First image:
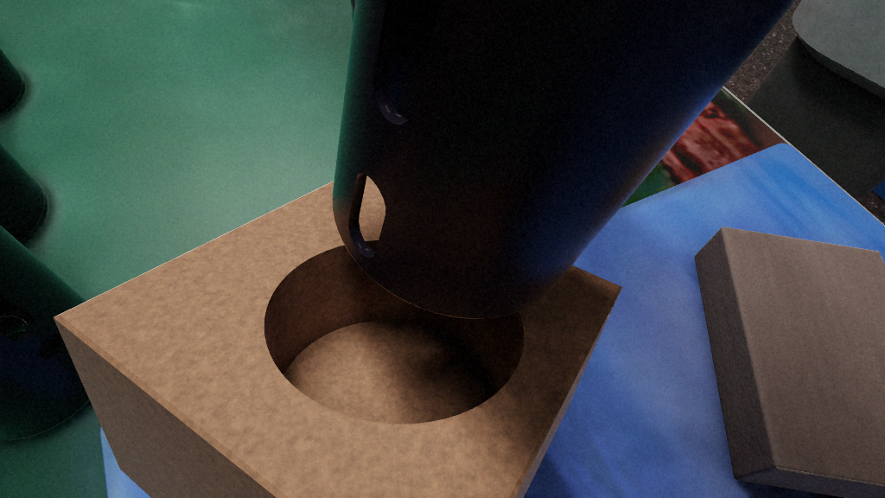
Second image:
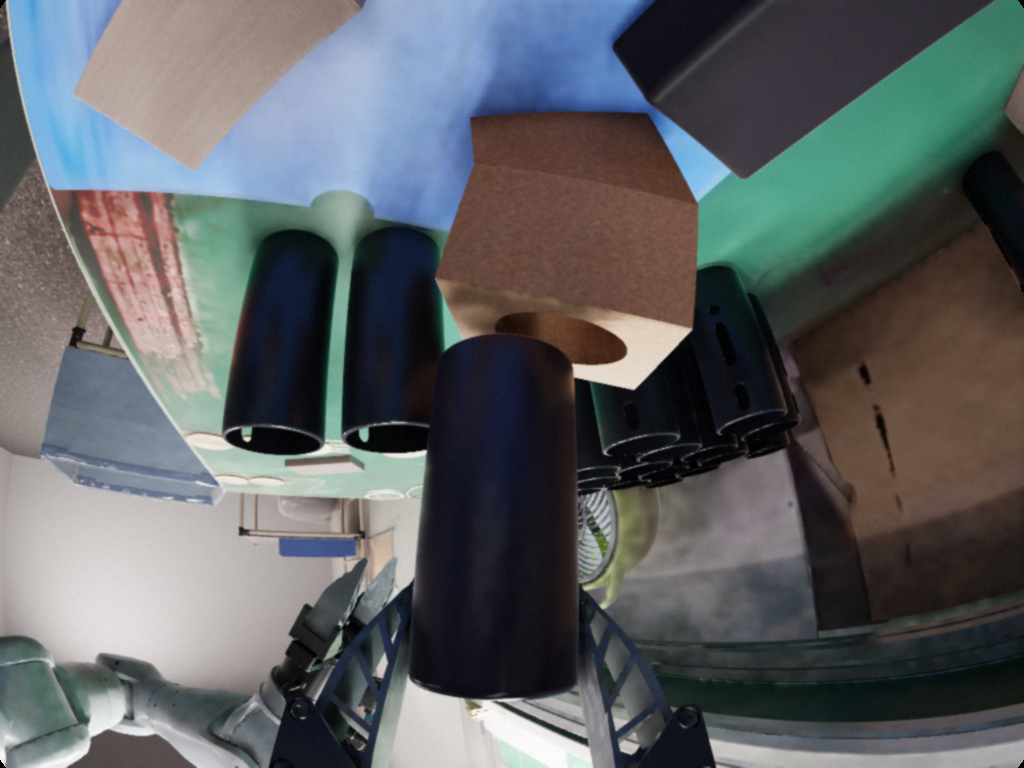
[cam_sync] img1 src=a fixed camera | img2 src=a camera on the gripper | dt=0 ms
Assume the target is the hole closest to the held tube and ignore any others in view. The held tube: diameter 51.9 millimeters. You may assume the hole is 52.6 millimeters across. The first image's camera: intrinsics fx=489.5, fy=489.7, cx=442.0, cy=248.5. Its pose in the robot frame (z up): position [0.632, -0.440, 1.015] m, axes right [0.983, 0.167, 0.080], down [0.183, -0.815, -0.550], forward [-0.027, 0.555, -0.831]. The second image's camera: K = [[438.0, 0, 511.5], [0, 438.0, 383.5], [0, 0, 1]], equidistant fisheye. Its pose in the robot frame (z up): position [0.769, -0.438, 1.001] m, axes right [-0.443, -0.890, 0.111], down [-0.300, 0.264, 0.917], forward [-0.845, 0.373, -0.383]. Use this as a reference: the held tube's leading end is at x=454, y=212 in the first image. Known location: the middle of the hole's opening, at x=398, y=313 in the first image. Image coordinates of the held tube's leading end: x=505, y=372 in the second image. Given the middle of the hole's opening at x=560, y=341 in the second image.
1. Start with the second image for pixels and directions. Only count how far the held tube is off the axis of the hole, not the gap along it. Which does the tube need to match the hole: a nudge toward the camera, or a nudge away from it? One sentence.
It needs a nudge toward the camera.
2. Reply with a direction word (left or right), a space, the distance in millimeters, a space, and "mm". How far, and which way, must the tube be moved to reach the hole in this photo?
right 18.2 mm
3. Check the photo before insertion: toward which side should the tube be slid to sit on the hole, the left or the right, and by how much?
The right, 18.2 mm
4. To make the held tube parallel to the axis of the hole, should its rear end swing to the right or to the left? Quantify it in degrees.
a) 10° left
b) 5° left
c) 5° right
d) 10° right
a
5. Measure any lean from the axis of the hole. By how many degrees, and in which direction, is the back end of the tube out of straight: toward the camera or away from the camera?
17°, toward the camera
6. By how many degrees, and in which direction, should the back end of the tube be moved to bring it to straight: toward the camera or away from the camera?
17°, away from the camera
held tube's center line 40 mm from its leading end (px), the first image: x=527, y=46
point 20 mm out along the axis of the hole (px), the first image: x=407, y=233
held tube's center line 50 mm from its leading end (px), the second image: x=499, y=500
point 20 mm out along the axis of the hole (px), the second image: x=550, y=390
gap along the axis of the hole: 16.4 mm
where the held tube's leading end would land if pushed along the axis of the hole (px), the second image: x=514, y=332
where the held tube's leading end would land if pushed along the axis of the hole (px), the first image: x=444, y=271
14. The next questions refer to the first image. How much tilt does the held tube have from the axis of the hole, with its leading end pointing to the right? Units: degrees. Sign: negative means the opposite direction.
-8
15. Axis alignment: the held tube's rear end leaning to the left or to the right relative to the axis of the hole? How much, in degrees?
right, 8°
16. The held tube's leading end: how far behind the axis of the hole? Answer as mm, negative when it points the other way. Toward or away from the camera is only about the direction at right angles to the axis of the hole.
16.1
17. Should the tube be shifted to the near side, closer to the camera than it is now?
Yes
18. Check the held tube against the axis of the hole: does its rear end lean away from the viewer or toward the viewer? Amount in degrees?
toward, 17°
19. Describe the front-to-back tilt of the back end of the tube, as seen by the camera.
Leaning toward the camera
